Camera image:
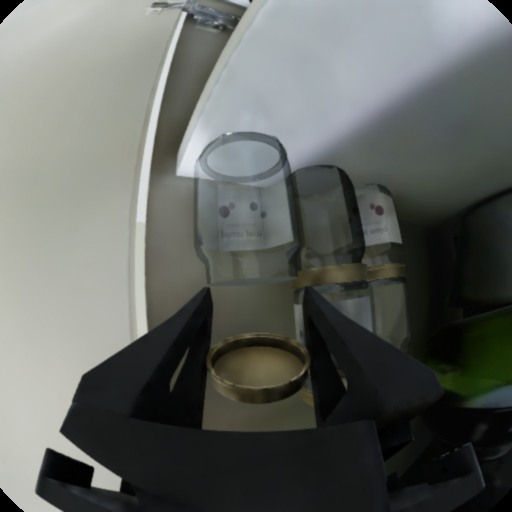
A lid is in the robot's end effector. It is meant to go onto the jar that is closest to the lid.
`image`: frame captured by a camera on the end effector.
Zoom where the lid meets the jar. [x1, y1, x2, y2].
[170, 250, 360, 440]
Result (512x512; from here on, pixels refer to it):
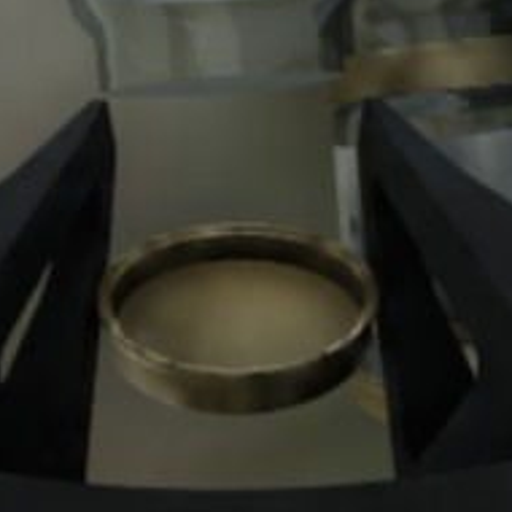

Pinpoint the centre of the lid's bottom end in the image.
[237, 284]

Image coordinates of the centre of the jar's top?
[222, 87]

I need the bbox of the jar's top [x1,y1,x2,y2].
[100, 72, 344, 97]

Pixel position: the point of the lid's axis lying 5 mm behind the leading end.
[238, 308]

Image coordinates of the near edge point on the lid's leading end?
[241, 373]

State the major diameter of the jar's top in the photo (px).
245 px

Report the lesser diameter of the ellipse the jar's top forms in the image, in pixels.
18 px

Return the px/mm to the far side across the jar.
0.4

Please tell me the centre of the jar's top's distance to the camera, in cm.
10.8 cm

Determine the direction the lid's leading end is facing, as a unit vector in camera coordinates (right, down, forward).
[-0.01, -0.99, -0.14]

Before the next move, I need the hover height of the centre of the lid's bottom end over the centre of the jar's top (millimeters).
34.0 mm

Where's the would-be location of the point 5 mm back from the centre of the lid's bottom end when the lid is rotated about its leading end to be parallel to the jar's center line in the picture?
[240, 311]

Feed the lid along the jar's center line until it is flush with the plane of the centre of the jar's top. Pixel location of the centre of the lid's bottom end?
[222, 87]

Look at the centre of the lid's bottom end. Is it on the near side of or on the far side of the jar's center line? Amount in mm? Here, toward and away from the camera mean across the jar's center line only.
Can't tell exactly from this view: probably between 8.0 mm to the near side and 19.0 mm to the far side. A closer look or another angle would help.

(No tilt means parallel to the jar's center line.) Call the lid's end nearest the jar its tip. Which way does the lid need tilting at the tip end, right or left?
Left

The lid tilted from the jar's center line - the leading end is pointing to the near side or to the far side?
near side

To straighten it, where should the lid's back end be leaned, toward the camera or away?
It should be leaned toward the camera.
